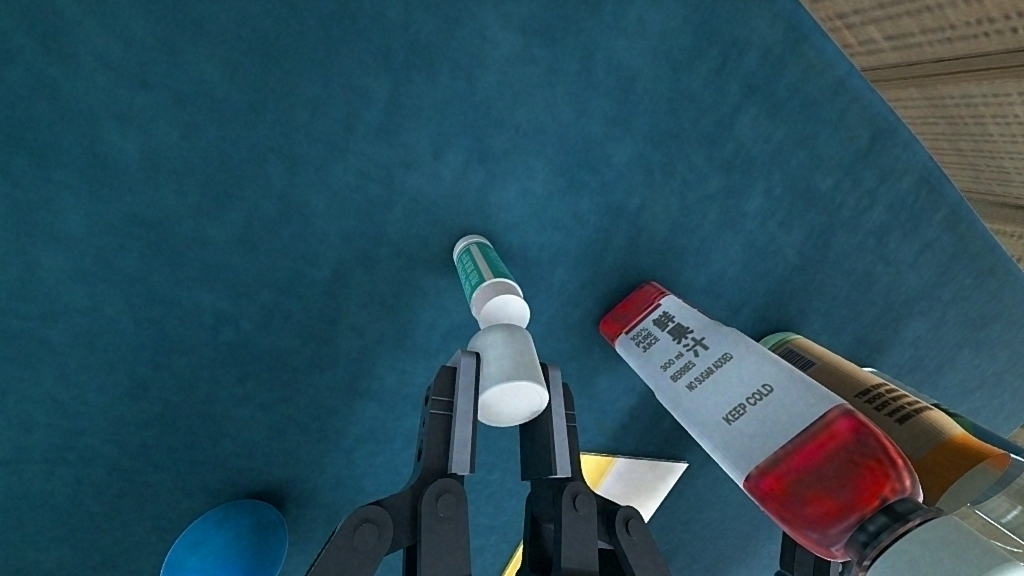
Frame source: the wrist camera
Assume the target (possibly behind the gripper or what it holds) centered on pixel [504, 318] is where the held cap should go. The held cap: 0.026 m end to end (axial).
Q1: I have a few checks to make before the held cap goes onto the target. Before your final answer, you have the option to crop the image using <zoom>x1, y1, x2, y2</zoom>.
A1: <zoom>400, 220, 610, 430</zoom>
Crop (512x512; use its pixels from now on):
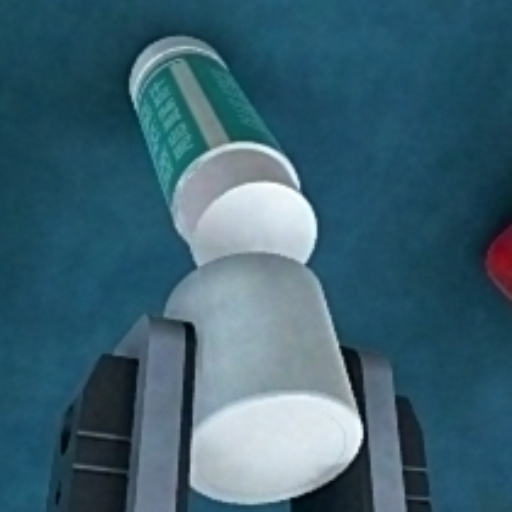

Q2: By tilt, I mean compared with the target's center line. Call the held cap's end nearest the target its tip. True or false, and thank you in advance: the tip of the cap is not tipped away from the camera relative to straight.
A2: True

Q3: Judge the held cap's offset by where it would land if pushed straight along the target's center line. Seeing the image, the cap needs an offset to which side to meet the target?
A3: The right

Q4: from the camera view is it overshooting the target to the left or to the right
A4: to the left

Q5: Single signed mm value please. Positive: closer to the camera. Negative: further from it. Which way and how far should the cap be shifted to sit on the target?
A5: 1.7

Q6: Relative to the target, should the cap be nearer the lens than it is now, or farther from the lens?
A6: Nearer

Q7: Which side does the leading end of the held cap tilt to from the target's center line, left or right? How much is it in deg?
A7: Right, 9°

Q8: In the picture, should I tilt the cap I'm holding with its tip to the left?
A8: Yes
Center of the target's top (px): (255, 239)
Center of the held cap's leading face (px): (244, 309)
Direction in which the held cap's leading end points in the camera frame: [-0.17, -0.62, 0.77]
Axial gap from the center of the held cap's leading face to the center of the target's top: 14.3 mm
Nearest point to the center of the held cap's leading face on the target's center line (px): (277, 284)
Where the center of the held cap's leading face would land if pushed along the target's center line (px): (225, 263)
